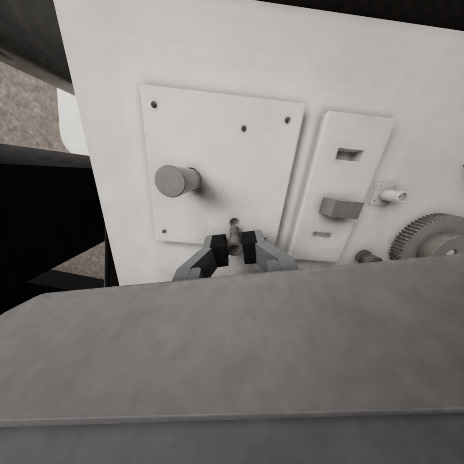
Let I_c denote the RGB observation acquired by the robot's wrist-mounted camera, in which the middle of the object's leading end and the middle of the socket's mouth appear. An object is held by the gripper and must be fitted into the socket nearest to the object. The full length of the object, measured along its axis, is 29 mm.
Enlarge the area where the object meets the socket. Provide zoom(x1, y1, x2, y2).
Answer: zoom(200, 190, 300, 290)
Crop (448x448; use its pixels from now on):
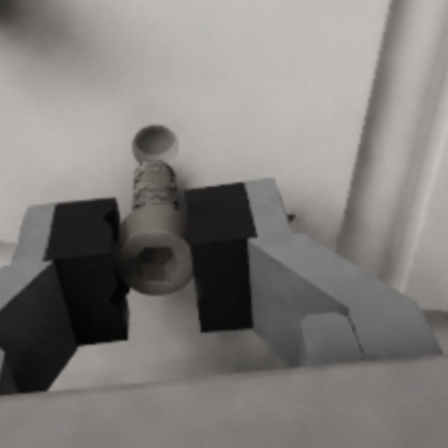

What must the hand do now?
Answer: Swing the object's tail end 8° nearer to the camera, pivoting on its leading end. Shift the object 0.6 mm to the right and 5.1 mm nearer to the camera. Then push it straight in.
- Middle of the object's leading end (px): (154, 177)
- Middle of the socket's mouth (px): (155, 147)
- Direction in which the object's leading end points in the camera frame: [0.01, -0.49, 0.87]
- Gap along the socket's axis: 2.5 mm
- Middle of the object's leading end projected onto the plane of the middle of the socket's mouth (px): (154, 172)
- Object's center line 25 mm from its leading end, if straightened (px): (158, 231)
